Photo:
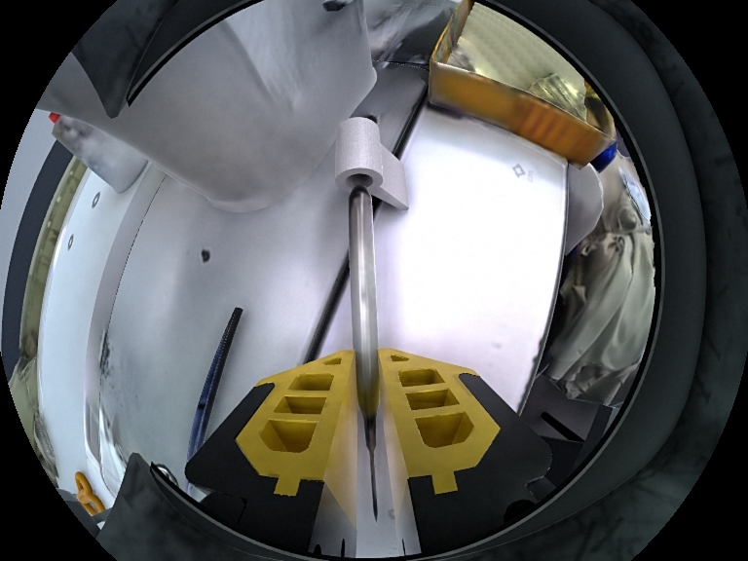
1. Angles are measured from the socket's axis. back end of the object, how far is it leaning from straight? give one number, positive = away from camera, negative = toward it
+4°
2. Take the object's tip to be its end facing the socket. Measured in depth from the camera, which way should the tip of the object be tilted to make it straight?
Away from the camera
